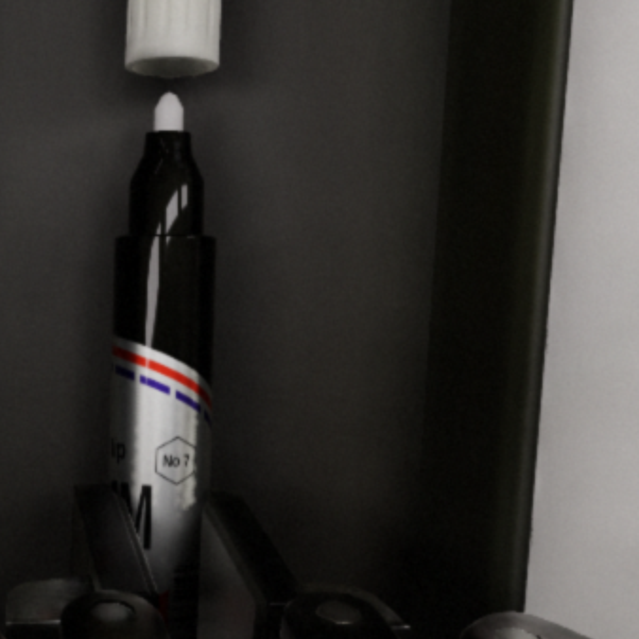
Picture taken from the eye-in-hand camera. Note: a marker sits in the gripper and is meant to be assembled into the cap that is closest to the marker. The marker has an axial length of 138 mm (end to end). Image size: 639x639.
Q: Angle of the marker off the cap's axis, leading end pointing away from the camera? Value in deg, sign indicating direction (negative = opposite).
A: 0
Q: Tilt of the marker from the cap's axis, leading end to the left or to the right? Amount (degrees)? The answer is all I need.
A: Left, 1 degree
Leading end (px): [169, 92]
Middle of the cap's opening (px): [171, 68]
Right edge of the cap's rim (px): [211, 68]
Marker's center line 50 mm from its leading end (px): [160, 431]
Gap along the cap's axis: 3.7 mm
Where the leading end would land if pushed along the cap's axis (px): [170, 66]
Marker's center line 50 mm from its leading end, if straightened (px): [156, 431]
